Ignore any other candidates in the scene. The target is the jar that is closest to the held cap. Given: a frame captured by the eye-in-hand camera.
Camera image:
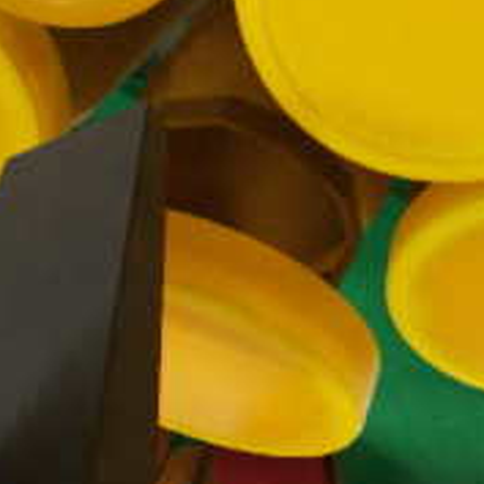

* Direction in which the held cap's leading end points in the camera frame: [0.32, -0.79, 0.51]
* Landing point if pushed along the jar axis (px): (246, 215)
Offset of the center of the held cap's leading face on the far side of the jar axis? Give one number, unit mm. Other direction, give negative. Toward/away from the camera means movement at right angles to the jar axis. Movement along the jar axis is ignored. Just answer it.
-6.1
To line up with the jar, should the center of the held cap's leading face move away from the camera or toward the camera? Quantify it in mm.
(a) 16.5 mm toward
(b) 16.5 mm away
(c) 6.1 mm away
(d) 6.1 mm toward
c
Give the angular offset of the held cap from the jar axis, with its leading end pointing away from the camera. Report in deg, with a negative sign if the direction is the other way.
-9
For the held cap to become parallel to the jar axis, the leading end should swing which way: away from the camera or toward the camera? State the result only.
Away
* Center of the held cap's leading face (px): (200, 323)
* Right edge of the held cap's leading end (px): (363, 392)
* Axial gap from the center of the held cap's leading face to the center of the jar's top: 26.6 mm
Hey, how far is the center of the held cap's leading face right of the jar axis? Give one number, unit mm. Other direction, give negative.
3.0
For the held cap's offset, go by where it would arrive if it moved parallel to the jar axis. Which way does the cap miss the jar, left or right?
right
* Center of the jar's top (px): (223, 228)
